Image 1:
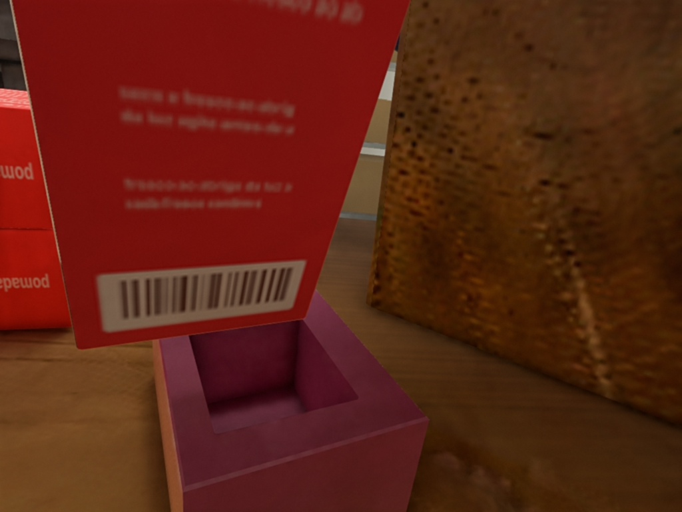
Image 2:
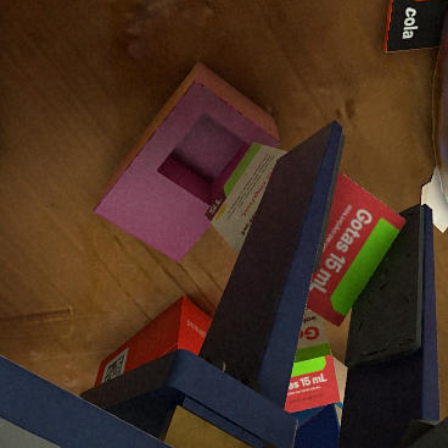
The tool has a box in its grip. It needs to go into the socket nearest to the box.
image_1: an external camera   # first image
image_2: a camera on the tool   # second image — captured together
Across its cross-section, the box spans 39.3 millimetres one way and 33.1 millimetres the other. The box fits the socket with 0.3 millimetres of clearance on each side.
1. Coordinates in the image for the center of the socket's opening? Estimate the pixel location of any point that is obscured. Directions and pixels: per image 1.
(266, 362)
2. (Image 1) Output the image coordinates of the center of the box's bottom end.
(186, 249)
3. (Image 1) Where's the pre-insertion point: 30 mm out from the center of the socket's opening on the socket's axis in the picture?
(273, 255)
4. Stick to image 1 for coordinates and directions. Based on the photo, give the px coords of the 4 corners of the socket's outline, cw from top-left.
(187, 330), (300, 315), (360, 398), (214, 434)
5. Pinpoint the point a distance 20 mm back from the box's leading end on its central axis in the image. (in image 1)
(192, 149)
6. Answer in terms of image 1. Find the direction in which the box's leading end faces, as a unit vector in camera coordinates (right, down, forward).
[-0.27, 0.74, 0.61]
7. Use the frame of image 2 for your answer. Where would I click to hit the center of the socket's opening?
(206, 160)
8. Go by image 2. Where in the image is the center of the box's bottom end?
(258, 197)
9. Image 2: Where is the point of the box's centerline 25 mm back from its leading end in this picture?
(274, 207)
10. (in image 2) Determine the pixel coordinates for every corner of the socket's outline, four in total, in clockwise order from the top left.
(203, 111), (256, 150), (209, 206), (156, 170)
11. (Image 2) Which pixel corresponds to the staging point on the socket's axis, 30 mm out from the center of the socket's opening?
(205, 185)
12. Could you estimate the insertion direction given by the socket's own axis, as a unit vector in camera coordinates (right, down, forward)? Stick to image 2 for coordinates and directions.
[-0.12, -0.37, 0.92]
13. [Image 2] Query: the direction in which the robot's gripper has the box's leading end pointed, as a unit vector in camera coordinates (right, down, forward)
[-0.32, -0.10, 0.94]
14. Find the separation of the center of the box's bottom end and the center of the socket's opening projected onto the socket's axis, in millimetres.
37.6
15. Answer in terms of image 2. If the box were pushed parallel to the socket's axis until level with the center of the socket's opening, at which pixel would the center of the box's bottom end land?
(253, 165)
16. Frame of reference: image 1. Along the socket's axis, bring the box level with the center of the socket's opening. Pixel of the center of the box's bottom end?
(188, 413)
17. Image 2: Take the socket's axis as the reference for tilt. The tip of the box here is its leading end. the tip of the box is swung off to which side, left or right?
left
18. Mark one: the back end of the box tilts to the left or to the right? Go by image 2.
right
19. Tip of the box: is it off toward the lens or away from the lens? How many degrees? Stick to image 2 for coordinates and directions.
Away from the lens, 16°
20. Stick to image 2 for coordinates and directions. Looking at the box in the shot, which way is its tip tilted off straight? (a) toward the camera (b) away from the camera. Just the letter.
b
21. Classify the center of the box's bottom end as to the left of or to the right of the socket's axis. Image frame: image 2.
right
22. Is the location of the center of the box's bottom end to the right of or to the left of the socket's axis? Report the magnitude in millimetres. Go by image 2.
23.9 mm right
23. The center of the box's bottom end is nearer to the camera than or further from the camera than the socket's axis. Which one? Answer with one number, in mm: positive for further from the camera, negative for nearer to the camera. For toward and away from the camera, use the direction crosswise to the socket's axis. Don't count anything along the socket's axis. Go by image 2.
+3.8
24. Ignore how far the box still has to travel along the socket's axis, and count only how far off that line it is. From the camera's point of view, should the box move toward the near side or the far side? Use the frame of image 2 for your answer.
Toward the near side.
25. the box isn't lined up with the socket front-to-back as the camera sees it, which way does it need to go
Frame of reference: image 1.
back, away from the camera
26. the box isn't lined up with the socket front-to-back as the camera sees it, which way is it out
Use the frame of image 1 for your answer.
forward, toward the camera
